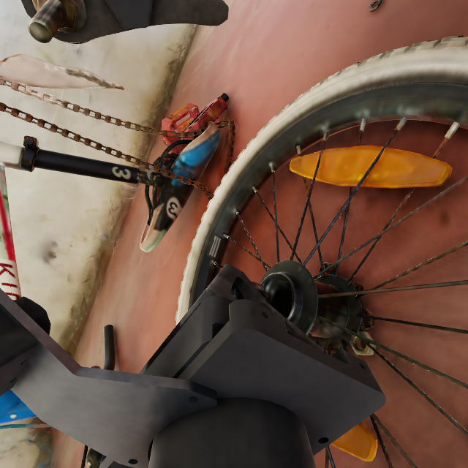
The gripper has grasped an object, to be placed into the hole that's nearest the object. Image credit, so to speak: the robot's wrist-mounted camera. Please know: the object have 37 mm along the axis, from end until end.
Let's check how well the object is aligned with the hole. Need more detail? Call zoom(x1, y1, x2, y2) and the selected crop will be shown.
zoom(200, 260, 300, 360)
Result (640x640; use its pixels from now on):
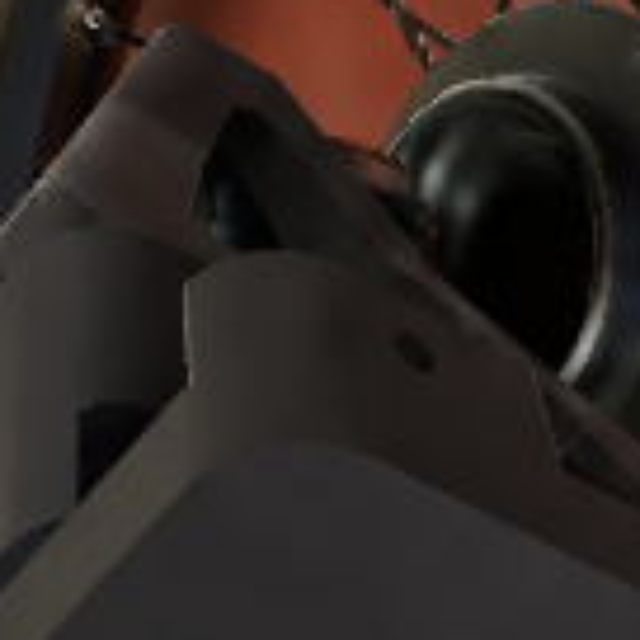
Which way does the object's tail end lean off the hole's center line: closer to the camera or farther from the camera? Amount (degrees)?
closer, 6 degrees
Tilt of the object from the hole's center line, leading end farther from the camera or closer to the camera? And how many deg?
farther, 6 degrees
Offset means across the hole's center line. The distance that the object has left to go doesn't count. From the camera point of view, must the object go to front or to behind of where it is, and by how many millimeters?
To front, 13.4 mm
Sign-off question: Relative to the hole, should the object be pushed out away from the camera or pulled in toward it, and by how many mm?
In toward the camera, 13.4 mm
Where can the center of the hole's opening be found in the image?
[468, 257]
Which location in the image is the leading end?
[363, 254]
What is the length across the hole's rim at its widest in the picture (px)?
333 px
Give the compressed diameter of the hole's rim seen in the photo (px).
228 px
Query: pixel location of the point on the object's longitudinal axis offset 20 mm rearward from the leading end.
[231, 229]
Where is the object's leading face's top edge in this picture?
[380, 150]
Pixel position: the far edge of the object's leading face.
[291, 240]
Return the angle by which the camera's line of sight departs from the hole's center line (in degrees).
47 degrees
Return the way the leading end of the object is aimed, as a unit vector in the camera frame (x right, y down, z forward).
[0.73, 0.27, 0.63]
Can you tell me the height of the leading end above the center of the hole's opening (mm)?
2.9 mm
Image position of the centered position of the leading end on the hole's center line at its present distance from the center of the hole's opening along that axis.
[448, 253]
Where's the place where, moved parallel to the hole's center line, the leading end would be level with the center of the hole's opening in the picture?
[382, 258]
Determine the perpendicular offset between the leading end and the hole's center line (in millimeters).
13.5 mm
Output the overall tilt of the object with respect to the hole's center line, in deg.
6 degrees
